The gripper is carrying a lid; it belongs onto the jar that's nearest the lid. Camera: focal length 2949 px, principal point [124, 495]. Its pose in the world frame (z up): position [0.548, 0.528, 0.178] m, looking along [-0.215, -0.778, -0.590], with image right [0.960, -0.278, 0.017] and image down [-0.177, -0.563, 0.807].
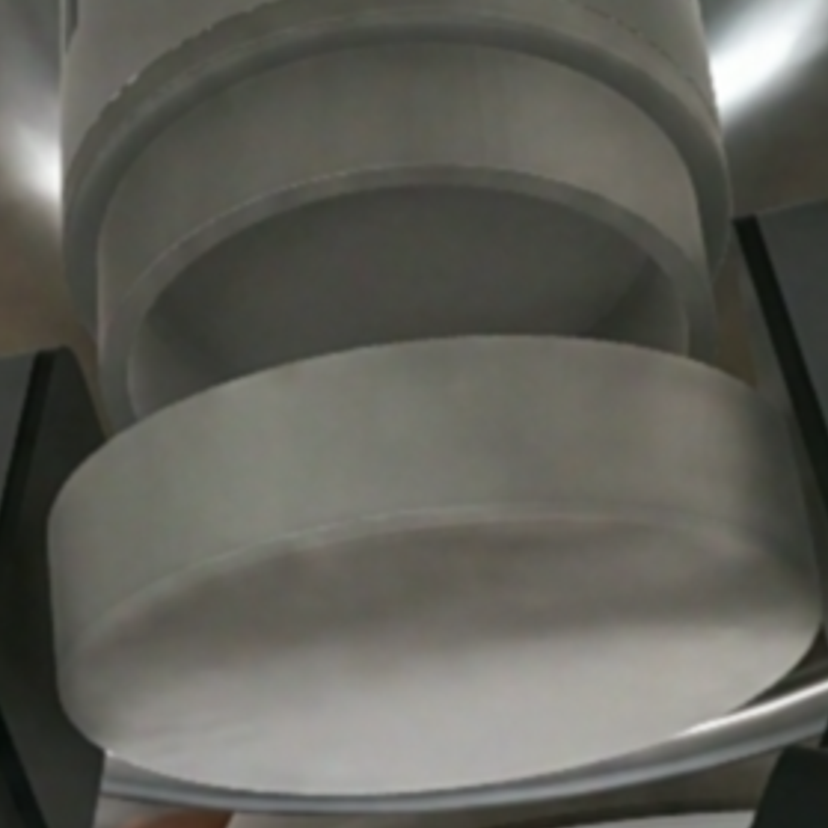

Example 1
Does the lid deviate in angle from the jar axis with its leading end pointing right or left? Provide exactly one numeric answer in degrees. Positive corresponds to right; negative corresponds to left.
-1.6
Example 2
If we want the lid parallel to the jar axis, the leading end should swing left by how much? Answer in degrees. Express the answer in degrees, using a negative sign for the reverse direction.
-1.6
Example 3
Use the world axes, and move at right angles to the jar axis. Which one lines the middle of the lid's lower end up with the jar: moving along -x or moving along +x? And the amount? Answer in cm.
+x, 0.05 cm
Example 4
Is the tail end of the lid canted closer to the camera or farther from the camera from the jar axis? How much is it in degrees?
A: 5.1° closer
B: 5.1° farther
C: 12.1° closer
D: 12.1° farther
D
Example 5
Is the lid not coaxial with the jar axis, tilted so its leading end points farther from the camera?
No
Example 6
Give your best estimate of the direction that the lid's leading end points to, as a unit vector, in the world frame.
[0.00, 0.21, -0.98]
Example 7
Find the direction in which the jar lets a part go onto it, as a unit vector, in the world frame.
[0.00, 0.00, -1.00]
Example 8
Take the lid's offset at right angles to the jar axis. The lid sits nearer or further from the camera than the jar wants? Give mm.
Further, 3.0 mm.
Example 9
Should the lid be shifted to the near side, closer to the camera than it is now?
Yes
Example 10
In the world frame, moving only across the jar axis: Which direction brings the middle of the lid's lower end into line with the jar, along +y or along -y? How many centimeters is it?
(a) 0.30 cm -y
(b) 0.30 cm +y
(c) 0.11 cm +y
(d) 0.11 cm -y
b
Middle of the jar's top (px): [407, 374]
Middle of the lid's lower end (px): [418, 506]
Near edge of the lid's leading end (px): [404, 339]
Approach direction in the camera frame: [-0.02, -0.81, 0.59]
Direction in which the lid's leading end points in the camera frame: [-0.07, -0.91, 0.41]
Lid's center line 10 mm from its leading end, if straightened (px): [429, 628]
